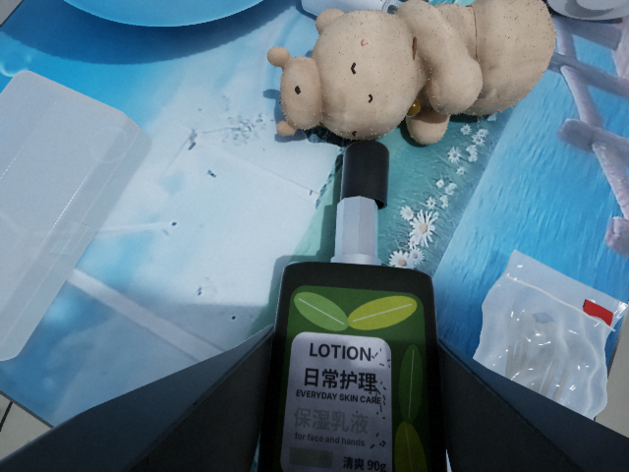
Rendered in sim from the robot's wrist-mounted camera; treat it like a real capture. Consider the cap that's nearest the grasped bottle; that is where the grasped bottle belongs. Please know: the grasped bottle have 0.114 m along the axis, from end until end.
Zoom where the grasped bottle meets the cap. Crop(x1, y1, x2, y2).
crop(210, 120, 450, 360)
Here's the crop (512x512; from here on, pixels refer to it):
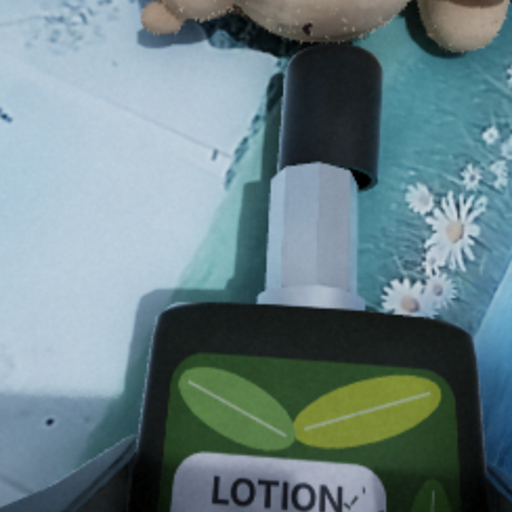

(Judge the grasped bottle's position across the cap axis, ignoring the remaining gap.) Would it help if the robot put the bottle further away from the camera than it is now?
Yes

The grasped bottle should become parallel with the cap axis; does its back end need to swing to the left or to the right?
left

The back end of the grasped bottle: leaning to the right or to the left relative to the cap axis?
right

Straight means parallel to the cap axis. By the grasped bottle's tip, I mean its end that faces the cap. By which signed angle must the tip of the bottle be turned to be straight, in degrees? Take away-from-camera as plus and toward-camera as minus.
-8°

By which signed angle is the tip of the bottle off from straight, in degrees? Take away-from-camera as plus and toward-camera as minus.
+8°
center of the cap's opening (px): (327, 180)
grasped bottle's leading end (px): (314, 182)
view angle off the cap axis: 71°
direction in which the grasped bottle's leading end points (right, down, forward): [0.08, -0.94, 0.33]
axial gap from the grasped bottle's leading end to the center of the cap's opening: 4.0 mm
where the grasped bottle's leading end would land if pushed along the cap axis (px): (315, 162)
